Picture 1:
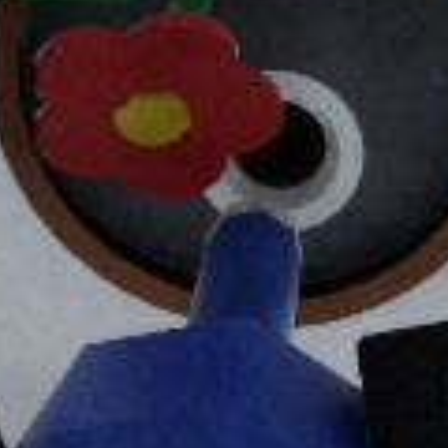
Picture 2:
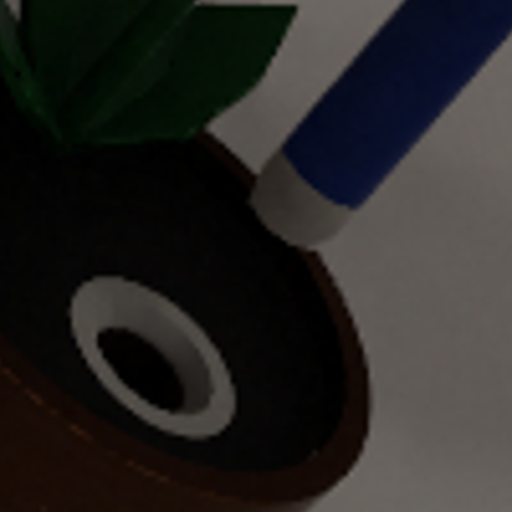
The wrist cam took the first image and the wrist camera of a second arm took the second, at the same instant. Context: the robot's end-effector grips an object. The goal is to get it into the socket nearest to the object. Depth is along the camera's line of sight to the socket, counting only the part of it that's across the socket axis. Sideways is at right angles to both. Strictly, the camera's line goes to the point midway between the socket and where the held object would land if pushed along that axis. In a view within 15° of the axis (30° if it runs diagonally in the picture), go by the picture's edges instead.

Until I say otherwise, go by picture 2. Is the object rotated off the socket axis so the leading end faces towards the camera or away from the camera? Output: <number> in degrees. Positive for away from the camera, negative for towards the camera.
-6.1

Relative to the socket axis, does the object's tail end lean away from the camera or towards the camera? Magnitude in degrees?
6.1° away
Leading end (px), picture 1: [256, 233]
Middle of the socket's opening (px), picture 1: [276, 152]
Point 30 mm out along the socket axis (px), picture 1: [252, 262]
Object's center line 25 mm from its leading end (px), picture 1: [241, 318]
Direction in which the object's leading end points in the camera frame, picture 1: [0.04, -0.14, 0.99]
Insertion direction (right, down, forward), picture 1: [0.07, -0.25, 0.97]
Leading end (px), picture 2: [281, 220]
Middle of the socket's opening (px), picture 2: [153, 356]
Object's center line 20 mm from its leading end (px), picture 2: [400, 82]
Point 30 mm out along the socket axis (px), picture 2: [324, 178]
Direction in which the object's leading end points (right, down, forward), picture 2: [-0.57, 0.71, 0.41]
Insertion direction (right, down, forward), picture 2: [-0.57, 0.65, 0.51]
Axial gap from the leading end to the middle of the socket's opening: 23.0 mm
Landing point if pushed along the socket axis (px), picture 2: [152, 355]
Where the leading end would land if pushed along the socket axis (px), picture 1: [274, 151]
